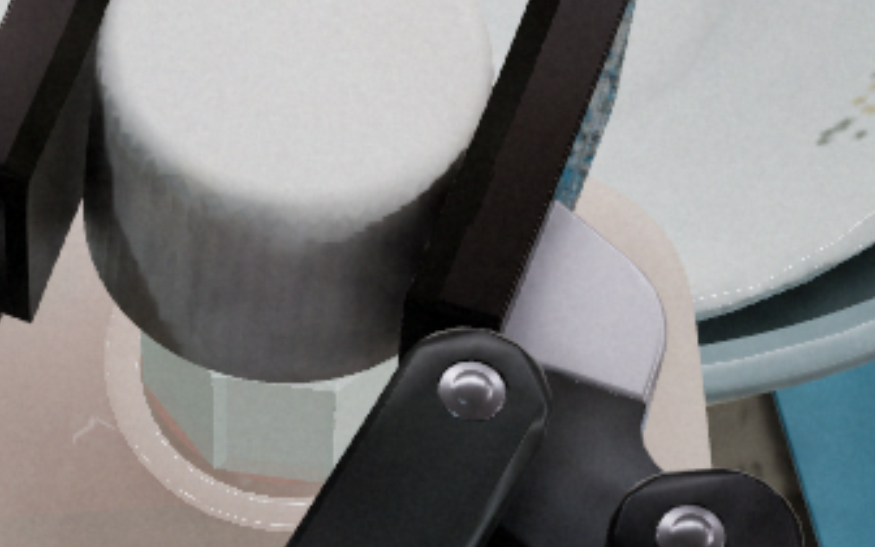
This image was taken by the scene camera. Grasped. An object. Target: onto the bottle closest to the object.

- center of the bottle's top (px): (295, 247)
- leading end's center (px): (279, 219)
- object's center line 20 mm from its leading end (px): (294, 78)
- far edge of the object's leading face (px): (280, 57)
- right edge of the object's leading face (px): (478, 227)
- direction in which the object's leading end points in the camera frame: [0.00, 0.54, 0.84]
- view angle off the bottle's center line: 24.4°
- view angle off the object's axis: 33.5°
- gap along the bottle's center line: 15.5 mm
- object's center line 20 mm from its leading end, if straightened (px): (280, 111)
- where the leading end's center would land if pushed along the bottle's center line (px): (278, 297)
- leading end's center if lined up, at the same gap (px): (296, 168)
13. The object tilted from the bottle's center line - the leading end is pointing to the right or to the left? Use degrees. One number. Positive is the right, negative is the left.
-3.0
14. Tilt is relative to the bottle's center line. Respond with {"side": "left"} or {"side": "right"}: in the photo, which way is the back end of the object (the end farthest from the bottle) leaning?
{"side": "right"}
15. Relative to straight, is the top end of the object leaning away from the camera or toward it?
It leans 8.6 degrees away from the camera.
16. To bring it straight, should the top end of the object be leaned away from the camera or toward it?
Lean it 8.6 degrees toward the camera.
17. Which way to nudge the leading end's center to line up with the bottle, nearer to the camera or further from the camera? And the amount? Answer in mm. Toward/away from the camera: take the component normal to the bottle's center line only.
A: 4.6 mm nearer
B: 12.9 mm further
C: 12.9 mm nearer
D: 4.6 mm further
D
